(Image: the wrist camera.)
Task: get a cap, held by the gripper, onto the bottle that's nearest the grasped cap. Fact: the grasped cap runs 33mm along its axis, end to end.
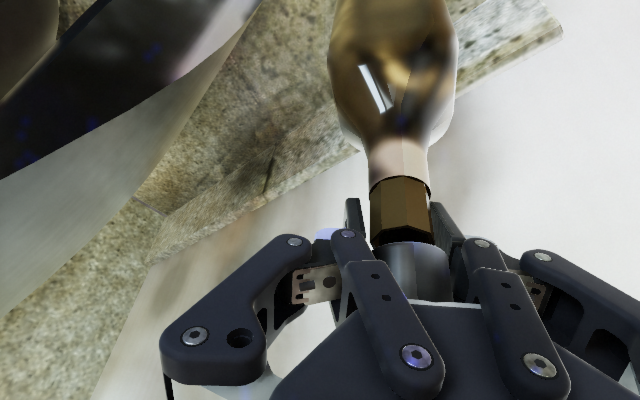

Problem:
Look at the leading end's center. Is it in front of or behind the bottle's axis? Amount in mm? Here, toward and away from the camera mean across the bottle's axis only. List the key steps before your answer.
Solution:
Leading end at [405, 257], bottle at [402, 244]
Gap along the axis ≈ 5.5 mm
Pushed straight on, it lands at [404, 245]
Its miss has a component of 0.6 px away from the viewer
Scale that way ≈ 1.41 px/mm
Offset = 0.6 / 1.41 = 0.4 mm
Answer: behind, 0.4 mm
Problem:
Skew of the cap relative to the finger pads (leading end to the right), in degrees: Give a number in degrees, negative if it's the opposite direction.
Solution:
0
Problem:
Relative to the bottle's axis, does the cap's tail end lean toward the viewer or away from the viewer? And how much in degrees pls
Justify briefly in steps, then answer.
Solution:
Leading end at [405, 257]
10 mm back along its center line: [407, 282]
If it were straight, that would be at [407, 280]
The difference has a component of 2.0 px away from the viewer
At about 1.31 px/mm, that's 2.0 / 1.31 = 1.5 mm
Its tail end leans asin(1.5 / 10) = 9° that way, so its leading end points toward the viewer
Answer: away, 9 degrees
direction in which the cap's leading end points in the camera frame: [0.07, -0.85, 0.53]
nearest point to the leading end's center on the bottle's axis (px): [403, 256]
